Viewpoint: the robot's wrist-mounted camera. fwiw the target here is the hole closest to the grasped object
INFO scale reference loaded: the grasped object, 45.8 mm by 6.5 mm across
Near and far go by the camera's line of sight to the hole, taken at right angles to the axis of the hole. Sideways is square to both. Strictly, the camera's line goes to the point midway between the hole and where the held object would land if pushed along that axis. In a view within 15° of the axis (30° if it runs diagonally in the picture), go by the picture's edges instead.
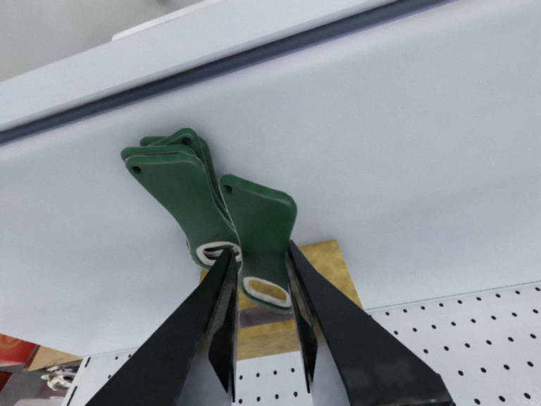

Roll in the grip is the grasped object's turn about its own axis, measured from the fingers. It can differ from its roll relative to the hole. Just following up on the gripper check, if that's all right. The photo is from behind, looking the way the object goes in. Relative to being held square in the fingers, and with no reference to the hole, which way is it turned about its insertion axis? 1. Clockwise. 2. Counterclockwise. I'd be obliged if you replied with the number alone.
1
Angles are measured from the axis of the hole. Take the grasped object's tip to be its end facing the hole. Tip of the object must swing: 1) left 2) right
2
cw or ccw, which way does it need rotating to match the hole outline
ccw
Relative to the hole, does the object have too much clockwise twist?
Yes.
